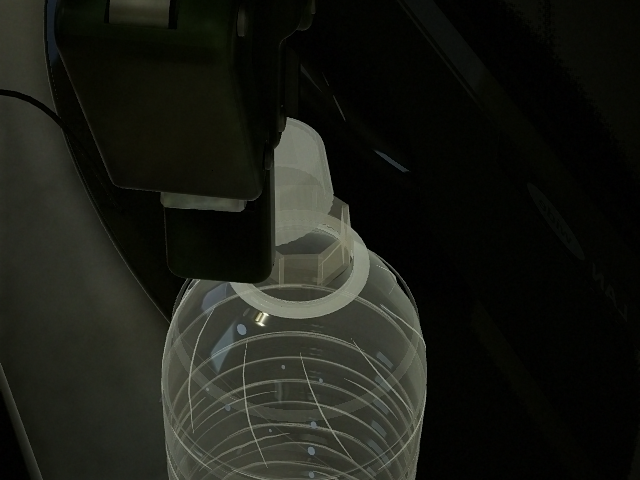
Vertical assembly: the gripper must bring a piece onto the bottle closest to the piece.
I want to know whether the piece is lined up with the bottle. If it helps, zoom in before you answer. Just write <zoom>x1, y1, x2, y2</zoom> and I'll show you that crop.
<zoom>120, 80, 380, 340</zoom>
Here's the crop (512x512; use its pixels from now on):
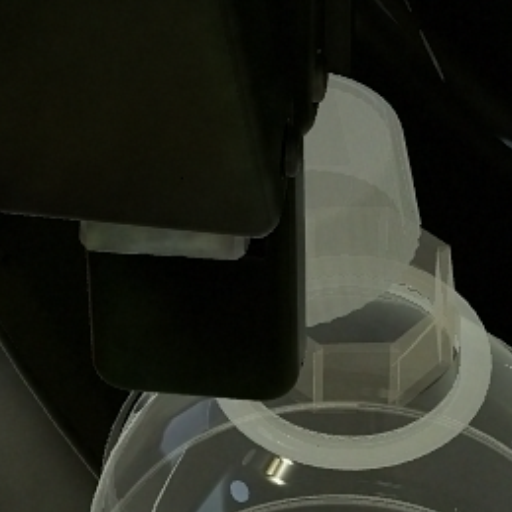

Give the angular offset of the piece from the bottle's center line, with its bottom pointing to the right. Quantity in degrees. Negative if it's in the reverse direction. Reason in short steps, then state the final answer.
Bottom at [288, 243]
10 mm back along its center line: [273, 172]
If it were straight, that would be at [288, 177]
The difference has a component of 15.0 px to the left
At about 9.39 px/mm, that's 15.0 / 9.39 = 1.6 mm
Its upper end leans asin(1.6 / 10) = 9° that way, so its bottom points to the right
So: 9

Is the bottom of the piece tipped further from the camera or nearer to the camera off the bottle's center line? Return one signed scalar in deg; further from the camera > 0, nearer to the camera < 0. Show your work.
If it were straight, the piece would be seen about 45° from end-on
It's seen about 51° from end-on
Its upper end leans 51 - 45 = 6° further from the camera, so its bottom points nearer to the camera
So: -6

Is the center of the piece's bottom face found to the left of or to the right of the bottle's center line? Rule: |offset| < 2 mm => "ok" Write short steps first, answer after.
Bottom at [288, 243], bottle at [352, 277]
Gap along the axis ≈ 5.0 mm
Pushed straight on, it lands at [288, 276]
Its miss has a component of 64.4 px to the left
Scale that way ≈ 9.11 px/mm
Offset = 64.4 / 9.11 = 7.1 mm
So: left

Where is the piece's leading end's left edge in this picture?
[155, 258]
